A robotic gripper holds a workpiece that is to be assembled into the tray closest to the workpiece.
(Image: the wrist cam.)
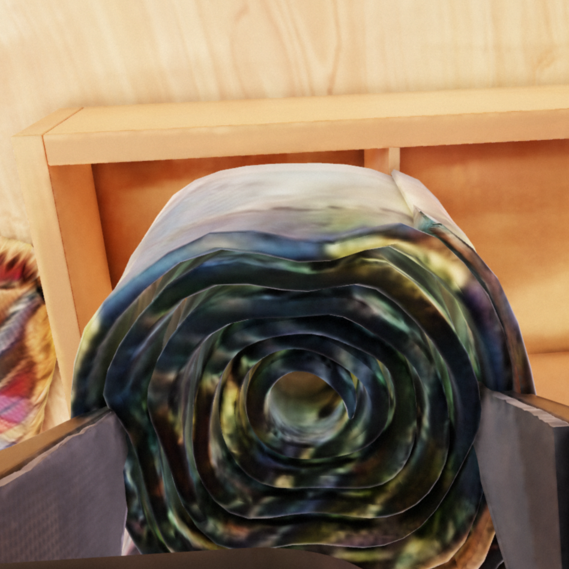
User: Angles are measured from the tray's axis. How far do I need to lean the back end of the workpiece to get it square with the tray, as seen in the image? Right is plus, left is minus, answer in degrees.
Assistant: 3°
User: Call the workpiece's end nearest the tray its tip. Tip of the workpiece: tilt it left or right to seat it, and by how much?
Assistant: Left by 3°
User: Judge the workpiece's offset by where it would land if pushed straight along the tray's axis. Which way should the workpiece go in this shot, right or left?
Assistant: It should go left.
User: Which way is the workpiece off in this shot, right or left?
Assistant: It's off to the right.
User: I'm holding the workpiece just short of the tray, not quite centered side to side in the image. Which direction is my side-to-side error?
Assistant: Rightward.
